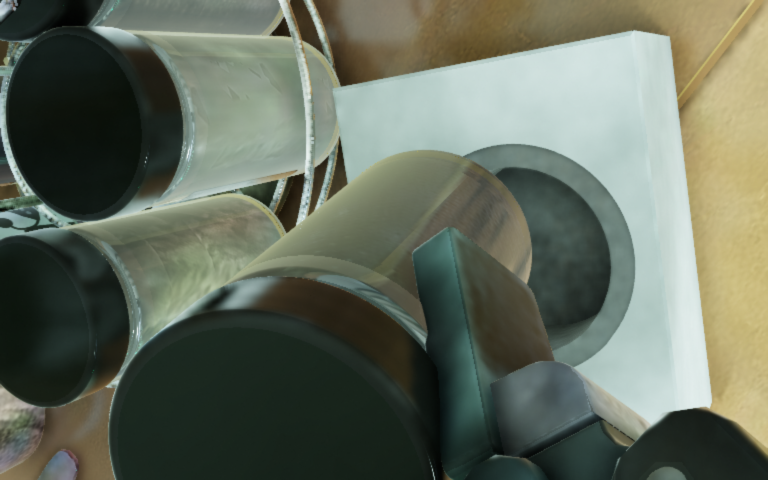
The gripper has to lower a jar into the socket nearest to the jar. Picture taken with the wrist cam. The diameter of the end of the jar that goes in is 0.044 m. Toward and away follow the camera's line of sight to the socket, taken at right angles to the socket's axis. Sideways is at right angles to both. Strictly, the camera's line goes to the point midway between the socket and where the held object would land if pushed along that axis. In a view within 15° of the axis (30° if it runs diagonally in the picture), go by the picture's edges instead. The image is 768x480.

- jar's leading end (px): (432, 246)
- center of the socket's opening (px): (514, 262)
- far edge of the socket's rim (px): (439, 302)
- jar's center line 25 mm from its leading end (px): (402, 287)
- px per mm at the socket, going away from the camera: 3.8
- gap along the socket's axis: 0.0315 m
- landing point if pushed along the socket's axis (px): (482, 222)

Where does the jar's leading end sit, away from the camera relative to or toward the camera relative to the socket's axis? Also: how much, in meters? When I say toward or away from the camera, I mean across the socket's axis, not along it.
0.0024 m away

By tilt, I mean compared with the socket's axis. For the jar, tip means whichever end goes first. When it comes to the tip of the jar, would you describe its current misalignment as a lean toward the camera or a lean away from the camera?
Away

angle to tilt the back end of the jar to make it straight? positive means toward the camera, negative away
-5°

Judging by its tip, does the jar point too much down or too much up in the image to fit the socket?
up

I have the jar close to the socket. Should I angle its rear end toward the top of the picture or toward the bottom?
Top
